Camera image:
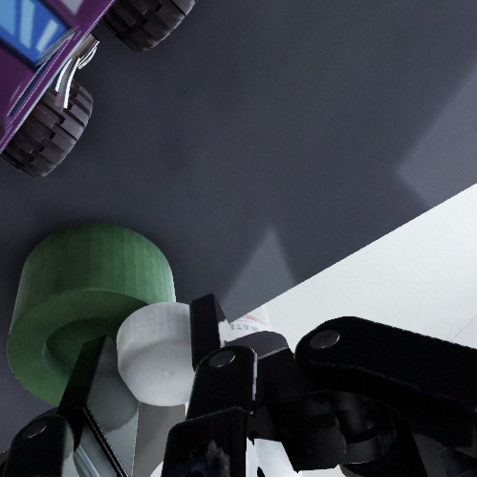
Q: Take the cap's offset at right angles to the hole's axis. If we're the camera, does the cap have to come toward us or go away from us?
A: away from us
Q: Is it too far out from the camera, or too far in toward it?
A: Too far in toward the camera, 7.5 mm.
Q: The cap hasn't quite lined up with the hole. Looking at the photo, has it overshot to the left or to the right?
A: It has overshot to the right.
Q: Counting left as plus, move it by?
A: 19.8 mm
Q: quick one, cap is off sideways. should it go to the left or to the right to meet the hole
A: to the left
